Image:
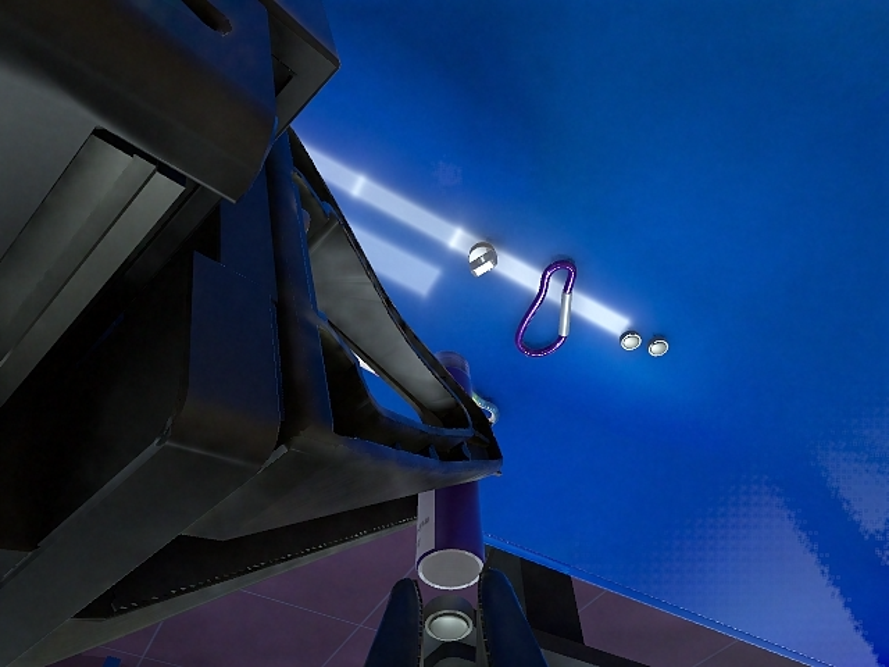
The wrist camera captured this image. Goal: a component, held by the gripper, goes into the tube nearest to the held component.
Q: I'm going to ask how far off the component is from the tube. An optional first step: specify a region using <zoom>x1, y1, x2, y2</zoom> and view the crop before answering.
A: <zoom>380, 500, 520, 640</zoom>
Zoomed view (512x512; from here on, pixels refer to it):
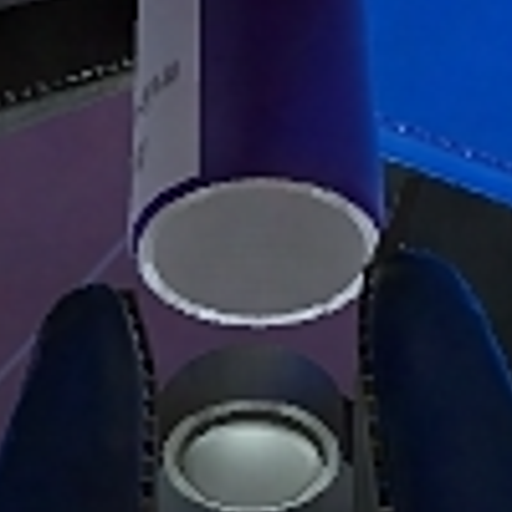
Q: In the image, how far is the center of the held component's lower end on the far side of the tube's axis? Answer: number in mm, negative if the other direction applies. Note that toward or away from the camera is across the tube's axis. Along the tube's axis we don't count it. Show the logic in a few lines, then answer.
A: Leading end at x=250, y=400, tube at x=259, y=252
Gap along the axis ≈ 6.7 mm
Pushed straight in, it lands at x=250, y=272
Its miss has a component of 19.7 px farther from the camera
Scale that way ≈ 11.68 px/mm
Offset = 19.7 / 11.68 = 1.7 mm
So: 1.7
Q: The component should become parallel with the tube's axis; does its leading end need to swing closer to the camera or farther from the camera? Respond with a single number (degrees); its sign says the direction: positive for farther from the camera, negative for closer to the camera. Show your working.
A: If it were straight, the component would be seen about 60° from end-on
It's seen about 54° from end-on
Its tail end leans 60 - 54 = 6° closer to the camera, so its leading end points farther from the camera
So: -6
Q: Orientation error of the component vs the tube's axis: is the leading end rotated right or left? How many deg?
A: 1 deg left
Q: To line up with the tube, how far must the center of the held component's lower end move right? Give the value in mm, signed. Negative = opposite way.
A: 0.5
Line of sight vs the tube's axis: 57 deg
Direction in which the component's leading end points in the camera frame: [-0.01, -0.47, 0.88]
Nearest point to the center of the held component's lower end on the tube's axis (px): x=260, y=381
